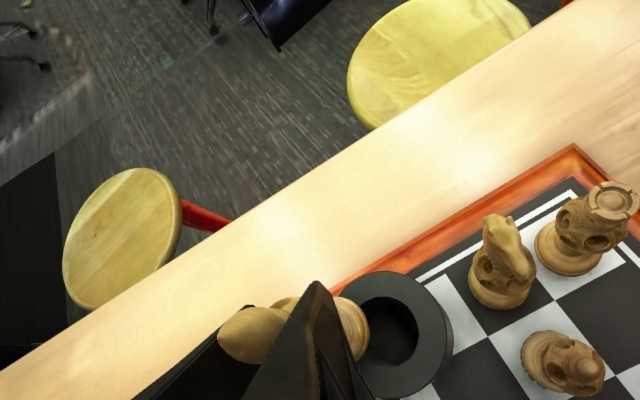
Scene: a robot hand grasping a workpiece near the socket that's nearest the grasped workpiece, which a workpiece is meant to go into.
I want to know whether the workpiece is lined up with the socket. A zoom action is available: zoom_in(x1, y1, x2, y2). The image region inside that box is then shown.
zoom_in(180, 80, 500, 400)
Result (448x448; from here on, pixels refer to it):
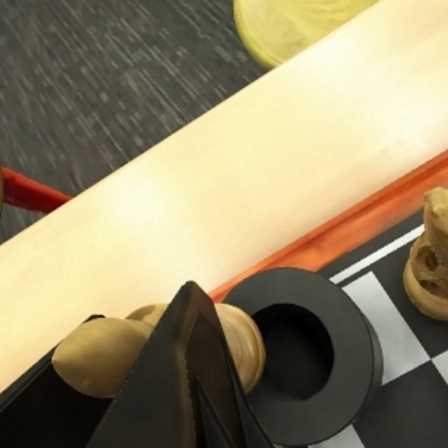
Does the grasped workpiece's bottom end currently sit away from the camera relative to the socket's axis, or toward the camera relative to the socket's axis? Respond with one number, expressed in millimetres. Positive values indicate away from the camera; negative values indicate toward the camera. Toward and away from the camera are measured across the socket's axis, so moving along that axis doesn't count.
18.0
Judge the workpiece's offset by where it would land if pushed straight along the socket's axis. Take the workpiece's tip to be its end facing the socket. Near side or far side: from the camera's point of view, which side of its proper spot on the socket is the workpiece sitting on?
Far side
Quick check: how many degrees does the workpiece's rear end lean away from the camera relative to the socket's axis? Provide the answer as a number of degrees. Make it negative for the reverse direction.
-2
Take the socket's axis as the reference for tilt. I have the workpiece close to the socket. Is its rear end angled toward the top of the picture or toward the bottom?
Bottom
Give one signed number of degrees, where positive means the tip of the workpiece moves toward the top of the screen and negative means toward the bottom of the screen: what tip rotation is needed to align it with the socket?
-4
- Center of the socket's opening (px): (285, 351)
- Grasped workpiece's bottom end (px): (219, 351)
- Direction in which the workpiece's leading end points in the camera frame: [0.35, 0.29, 0.89]
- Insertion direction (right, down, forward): [0.37, 0.35, 0.86]
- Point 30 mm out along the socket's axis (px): (261, 346)
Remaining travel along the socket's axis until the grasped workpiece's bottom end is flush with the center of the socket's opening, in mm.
Can't tell exactly from nearly end-on: about 6 to 25 mm. A side view would settle it.
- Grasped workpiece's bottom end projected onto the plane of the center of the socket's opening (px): (232, 353)
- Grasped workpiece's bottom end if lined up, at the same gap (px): (275, 349)
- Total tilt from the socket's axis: 4 degrees
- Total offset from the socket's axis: 18.3 mm
